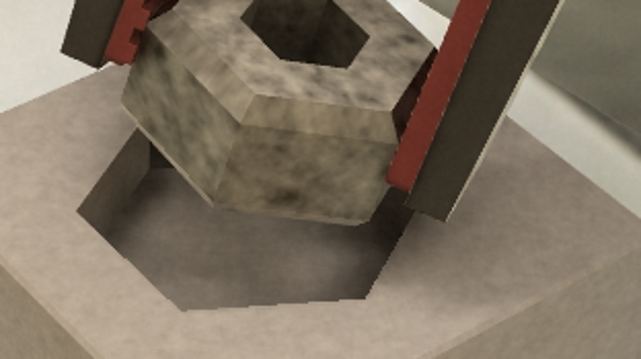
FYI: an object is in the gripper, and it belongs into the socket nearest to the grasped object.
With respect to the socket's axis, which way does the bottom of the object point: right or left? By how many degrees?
13 degrees left

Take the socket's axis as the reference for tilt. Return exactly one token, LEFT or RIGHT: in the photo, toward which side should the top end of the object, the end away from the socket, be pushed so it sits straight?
LEFT

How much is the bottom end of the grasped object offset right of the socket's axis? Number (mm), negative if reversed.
1.1

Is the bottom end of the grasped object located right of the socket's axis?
yes

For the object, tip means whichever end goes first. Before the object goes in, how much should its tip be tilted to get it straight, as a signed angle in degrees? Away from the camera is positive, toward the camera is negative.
+2°

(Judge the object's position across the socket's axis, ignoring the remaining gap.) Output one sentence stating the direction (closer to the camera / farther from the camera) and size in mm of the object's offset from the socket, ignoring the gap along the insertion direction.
The object is 2.0 mm farther from the camera.

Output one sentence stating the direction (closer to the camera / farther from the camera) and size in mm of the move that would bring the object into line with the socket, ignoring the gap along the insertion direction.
Move it 2.0 mm closer to the camera.
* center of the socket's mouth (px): (253, 200)
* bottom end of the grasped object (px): (266, 135)
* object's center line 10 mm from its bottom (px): (291, 66)
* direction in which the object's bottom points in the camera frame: [-0.25, 0.78, 0.57]
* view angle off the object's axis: 53 degrees
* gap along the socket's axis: 7.9 mm
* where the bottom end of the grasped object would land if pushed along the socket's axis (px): (263, 188)
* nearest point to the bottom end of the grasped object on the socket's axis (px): (255, 146)
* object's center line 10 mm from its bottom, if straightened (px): (270, 65)
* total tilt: 13 degrees
